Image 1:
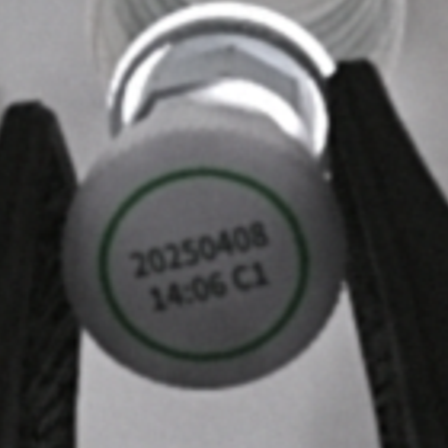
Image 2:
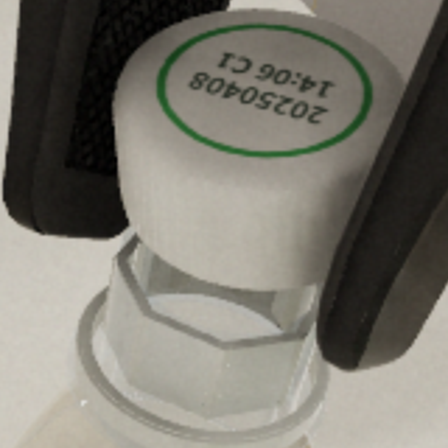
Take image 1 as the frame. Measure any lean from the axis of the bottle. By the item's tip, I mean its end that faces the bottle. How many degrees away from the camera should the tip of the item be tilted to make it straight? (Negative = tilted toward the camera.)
-13°
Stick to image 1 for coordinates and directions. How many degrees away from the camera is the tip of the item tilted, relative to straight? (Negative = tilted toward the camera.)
13°
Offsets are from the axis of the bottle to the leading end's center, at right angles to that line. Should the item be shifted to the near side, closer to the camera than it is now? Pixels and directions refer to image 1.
Yes
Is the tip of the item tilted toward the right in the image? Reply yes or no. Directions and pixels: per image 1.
no
